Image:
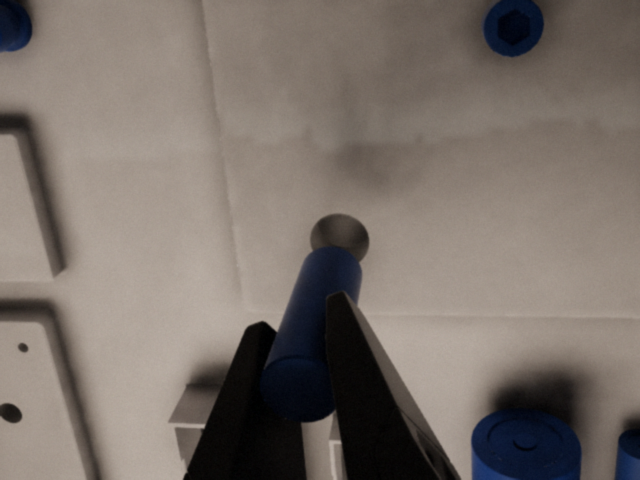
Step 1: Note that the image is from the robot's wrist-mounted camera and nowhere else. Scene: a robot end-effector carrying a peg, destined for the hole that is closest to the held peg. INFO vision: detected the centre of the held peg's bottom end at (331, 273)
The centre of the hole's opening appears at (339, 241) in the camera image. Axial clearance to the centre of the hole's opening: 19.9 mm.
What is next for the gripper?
It's lined up and straight, so guide it straight in.
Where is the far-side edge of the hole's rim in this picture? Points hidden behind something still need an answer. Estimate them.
(332, 266)
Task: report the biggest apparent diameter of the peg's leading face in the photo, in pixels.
62 px
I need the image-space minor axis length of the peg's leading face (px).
54 px
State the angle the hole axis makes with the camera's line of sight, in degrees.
26°
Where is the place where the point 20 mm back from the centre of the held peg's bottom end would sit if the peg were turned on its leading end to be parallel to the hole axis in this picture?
(320, 313)
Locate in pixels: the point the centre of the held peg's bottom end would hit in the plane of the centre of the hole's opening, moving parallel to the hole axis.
(340, 241)
